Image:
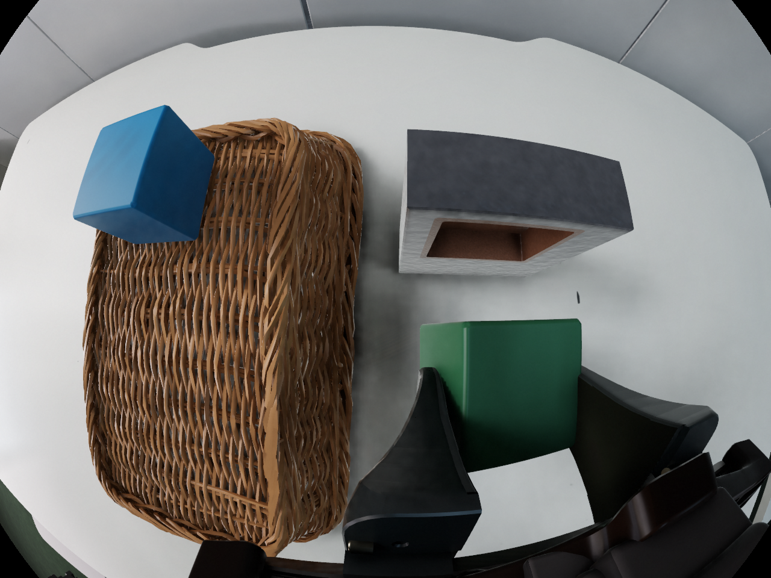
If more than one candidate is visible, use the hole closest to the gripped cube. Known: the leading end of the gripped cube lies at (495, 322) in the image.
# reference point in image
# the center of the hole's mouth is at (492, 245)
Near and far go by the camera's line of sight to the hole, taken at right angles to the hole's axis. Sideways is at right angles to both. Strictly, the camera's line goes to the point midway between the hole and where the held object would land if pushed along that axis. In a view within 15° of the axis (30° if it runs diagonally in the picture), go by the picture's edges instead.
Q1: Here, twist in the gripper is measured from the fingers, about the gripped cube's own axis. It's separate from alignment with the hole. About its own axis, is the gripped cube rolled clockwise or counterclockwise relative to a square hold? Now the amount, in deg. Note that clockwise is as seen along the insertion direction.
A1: 9° clockwise

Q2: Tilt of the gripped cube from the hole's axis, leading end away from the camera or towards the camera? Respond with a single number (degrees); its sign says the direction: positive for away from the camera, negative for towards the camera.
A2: -1

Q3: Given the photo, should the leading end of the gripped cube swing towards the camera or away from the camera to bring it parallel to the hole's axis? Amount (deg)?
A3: 1° away

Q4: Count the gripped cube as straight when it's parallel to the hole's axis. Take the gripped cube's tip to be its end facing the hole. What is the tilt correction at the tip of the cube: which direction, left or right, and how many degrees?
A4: Right, 2°

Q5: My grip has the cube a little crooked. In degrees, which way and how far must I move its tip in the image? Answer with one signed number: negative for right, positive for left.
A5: -2°

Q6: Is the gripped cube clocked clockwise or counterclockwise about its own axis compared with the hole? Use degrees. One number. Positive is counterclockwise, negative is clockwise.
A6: -11
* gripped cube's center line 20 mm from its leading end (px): (495, 372)
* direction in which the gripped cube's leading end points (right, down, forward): [0.00, -0.99, 0.13]
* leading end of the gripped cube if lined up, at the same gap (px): (493, 322)
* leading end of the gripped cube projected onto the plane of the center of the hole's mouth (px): (493, 242)
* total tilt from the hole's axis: 2°
